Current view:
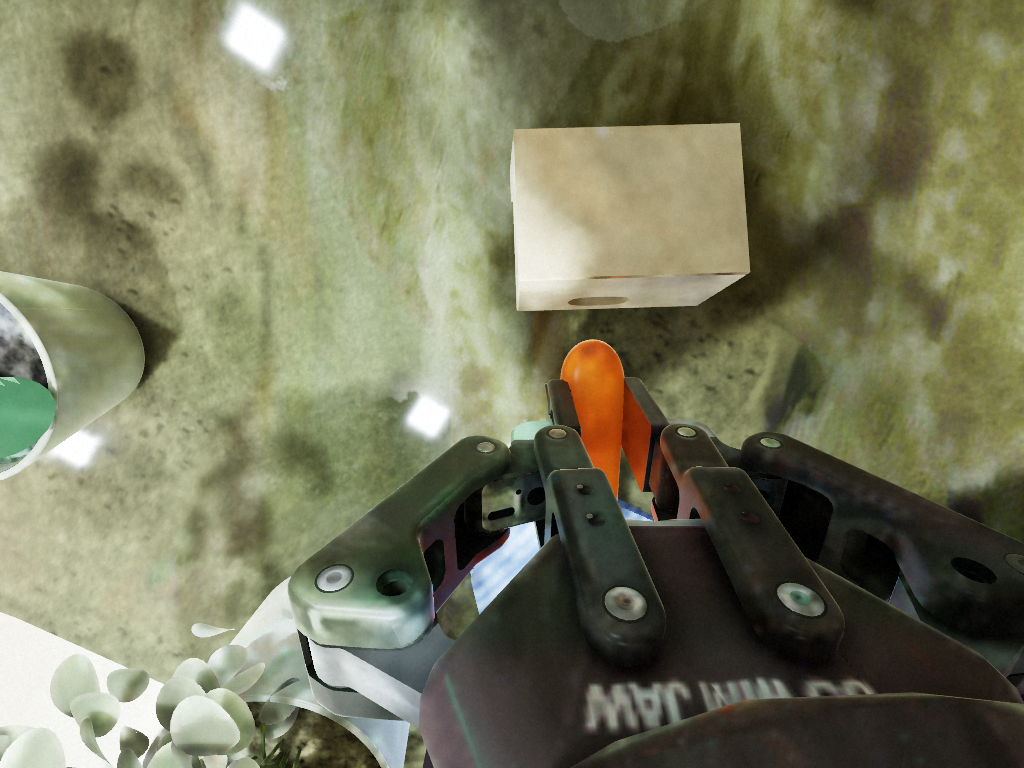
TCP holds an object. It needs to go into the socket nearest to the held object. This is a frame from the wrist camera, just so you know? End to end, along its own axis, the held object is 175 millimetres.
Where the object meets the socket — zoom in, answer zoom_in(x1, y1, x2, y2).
zoom_in(400, 180, 680, 460)
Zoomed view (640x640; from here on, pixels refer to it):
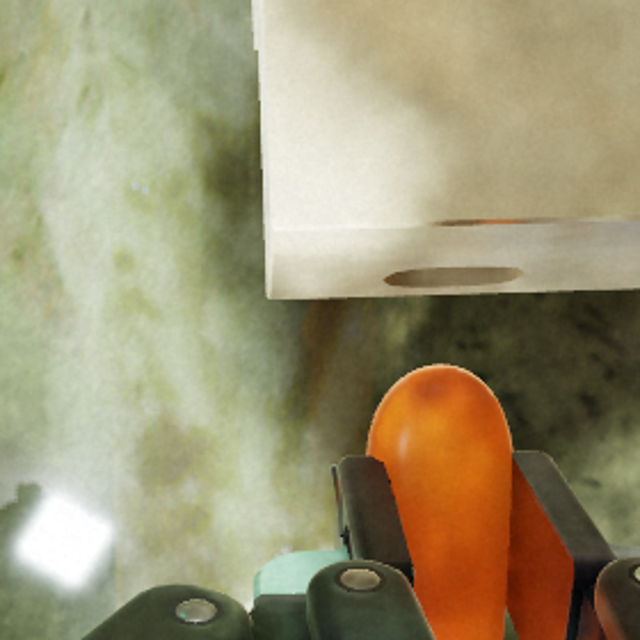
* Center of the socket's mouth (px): (453, 277)
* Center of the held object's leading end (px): (437, 364)
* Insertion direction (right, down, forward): [-0.03, -1.00, 0.08]
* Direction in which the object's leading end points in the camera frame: [-0.04, -1.00, -0.01]
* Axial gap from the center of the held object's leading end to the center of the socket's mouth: 15.9 mm
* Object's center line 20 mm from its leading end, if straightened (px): (443, 499)
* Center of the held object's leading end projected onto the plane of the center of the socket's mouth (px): (433, 259)
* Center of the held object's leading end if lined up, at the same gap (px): (457, 376)
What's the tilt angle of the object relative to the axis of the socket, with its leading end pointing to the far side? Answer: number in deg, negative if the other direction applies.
-5.1
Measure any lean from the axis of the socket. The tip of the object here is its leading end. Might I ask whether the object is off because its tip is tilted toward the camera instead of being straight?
Yes
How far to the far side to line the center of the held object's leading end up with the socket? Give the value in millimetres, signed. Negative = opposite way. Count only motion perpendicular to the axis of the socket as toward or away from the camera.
12.4
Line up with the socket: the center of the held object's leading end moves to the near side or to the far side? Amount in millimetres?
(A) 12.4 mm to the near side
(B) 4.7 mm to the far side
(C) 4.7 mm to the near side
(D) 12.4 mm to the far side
D
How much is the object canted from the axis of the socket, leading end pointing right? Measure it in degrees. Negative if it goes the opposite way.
0.4
